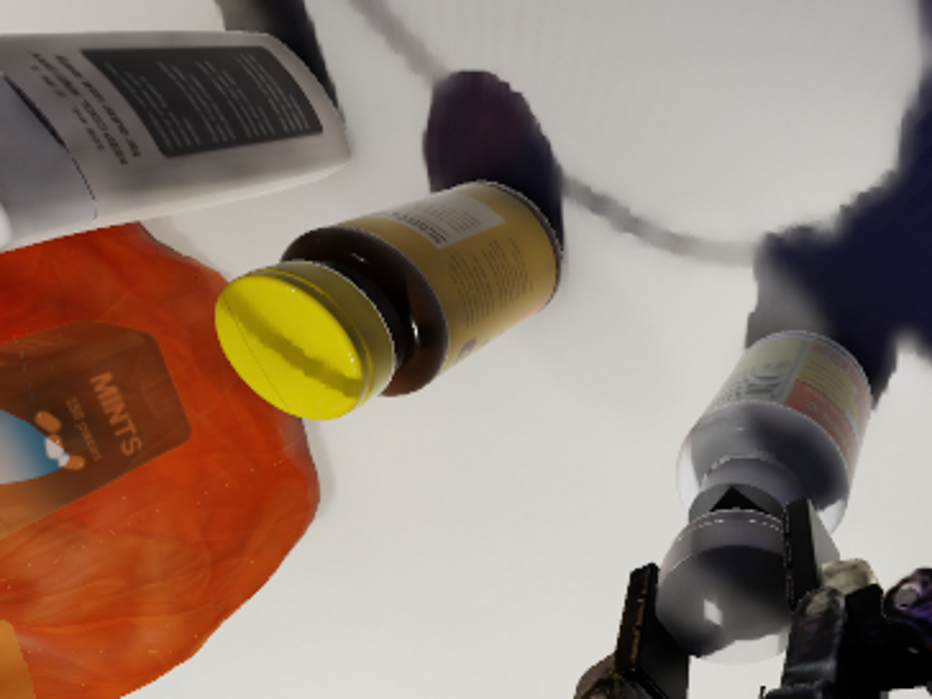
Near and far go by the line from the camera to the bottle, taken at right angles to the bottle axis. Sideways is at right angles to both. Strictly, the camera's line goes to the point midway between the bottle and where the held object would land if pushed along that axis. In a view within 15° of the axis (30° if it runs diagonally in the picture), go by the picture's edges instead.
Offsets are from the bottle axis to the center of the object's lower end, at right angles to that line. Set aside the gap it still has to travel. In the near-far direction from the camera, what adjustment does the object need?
Move it farther from the camera.
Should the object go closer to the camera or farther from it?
Farther
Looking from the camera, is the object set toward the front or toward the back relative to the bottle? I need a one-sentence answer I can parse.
It is set toward the front.
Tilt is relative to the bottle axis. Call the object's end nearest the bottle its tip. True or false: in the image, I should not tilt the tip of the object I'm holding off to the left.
True
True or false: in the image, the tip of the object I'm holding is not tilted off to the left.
False
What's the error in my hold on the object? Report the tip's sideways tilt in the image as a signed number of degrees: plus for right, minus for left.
-14°
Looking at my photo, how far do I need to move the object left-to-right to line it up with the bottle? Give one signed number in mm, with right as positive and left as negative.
-3 mm
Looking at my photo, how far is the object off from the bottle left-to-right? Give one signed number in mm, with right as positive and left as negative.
+3 mm
